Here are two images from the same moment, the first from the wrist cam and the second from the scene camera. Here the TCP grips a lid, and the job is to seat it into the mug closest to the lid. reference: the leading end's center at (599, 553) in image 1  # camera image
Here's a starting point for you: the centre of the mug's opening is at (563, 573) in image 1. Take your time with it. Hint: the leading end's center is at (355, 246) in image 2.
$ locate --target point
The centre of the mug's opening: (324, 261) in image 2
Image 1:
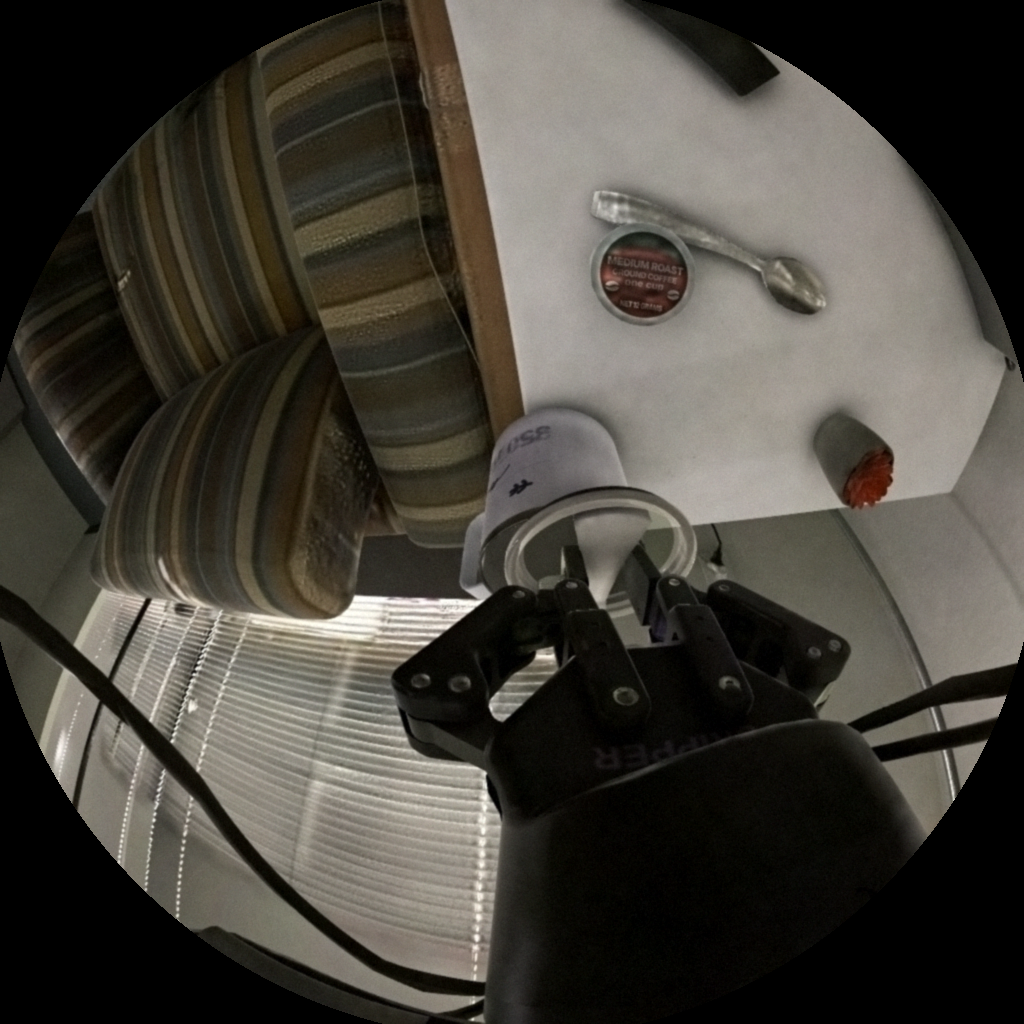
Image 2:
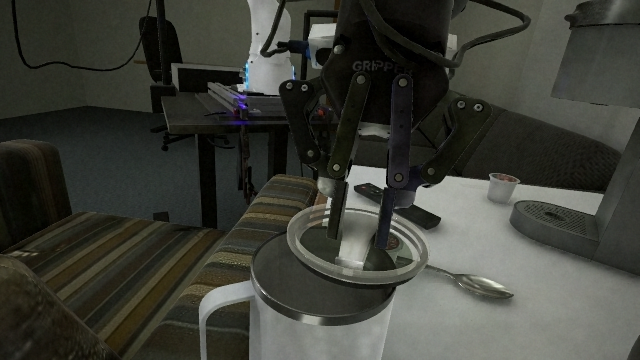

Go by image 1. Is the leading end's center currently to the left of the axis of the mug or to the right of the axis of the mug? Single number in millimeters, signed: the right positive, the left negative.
19.1
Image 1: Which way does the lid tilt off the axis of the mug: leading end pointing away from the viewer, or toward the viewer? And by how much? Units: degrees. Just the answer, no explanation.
0.8° away
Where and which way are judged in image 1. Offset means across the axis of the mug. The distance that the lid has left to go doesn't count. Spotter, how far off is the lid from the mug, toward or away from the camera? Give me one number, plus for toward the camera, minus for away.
+16.0 mm
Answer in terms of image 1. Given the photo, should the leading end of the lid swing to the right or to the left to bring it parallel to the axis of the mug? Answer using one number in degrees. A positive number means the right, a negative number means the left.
0.4
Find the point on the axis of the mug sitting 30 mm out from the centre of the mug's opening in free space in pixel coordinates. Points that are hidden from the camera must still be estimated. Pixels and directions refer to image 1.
(566, 624)
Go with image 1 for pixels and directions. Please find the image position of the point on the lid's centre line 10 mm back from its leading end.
(602, 570)
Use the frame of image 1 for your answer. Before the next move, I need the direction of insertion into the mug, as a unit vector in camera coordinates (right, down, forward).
[0.04, -0.70, 0.71]
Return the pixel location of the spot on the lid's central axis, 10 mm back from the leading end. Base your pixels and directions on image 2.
(357, 233)
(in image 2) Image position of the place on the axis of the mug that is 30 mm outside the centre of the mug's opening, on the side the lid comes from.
(329, 217)
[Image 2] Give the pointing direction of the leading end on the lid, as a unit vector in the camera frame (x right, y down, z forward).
[-0.09, 0.93, 0.34]
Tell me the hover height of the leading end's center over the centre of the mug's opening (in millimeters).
2.6
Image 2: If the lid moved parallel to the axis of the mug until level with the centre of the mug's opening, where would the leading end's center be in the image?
(354, 250)
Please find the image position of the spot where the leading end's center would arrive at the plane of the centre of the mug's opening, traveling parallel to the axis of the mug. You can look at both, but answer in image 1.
(599, 549)
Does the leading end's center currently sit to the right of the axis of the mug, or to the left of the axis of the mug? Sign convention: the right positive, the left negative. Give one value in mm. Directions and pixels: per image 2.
17.8
